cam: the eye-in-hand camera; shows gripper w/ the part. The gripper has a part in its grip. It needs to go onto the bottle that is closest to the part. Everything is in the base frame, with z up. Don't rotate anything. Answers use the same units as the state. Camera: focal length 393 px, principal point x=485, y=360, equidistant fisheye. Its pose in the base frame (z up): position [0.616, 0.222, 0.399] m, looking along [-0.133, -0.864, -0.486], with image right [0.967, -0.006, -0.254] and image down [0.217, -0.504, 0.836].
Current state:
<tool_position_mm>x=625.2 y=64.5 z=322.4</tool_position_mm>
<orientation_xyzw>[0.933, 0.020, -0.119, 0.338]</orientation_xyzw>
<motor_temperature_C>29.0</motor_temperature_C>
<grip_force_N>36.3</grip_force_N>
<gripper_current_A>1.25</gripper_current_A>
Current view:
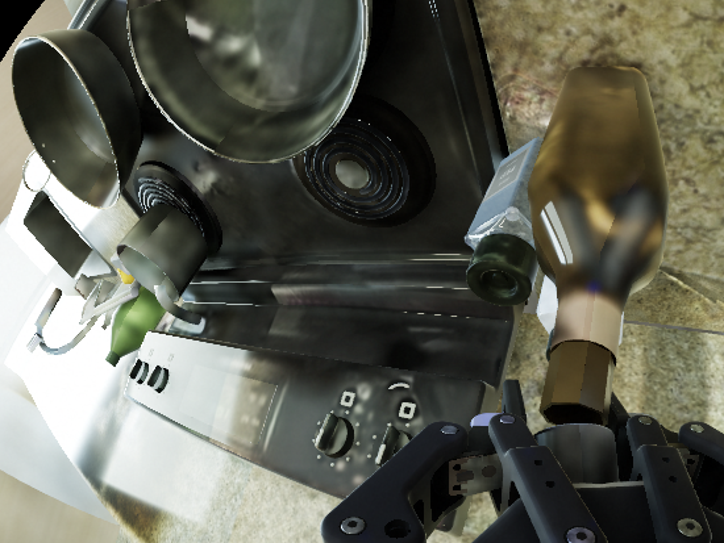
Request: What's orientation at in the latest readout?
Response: [0.933, 0.020, -0.119, 0.338]
